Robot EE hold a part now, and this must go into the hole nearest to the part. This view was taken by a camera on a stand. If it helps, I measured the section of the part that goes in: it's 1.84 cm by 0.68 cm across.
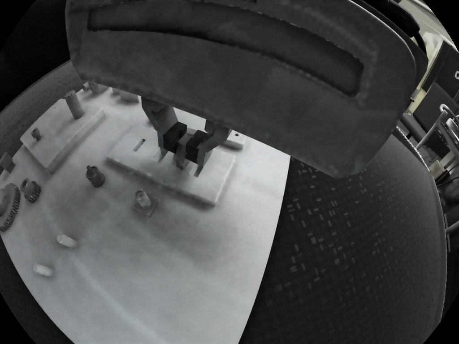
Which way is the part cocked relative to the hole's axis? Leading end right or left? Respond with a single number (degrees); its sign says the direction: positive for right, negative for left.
-6
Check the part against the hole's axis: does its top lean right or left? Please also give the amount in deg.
Right, 6°
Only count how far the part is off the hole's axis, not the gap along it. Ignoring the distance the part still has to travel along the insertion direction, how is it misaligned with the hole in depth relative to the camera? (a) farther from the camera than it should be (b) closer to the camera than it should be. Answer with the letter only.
a
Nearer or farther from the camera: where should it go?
nearer
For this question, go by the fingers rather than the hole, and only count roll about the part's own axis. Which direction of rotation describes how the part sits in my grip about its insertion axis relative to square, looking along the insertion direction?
Clockwise
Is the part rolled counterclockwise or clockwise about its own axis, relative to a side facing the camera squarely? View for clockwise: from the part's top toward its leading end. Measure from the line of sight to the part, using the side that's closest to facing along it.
Clockwise
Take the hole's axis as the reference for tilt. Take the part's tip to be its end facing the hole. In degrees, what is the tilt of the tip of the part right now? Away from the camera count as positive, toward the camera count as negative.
+5°
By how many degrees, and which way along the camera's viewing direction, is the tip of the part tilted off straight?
5° away from the camera
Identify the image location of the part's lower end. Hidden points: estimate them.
(186, 160)
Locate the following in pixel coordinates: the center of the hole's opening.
(198, 166)
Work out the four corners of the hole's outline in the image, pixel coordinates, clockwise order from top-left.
(199, 157), (207, 159), (197, 177), (188, 174)
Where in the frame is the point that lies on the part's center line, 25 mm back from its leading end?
(186, 141)
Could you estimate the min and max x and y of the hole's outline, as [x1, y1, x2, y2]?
[188, 157, 207, 177]
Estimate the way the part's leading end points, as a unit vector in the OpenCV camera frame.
[-0.21, 0.52, 0.83]
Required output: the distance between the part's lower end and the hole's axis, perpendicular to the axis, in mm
11.7 mm
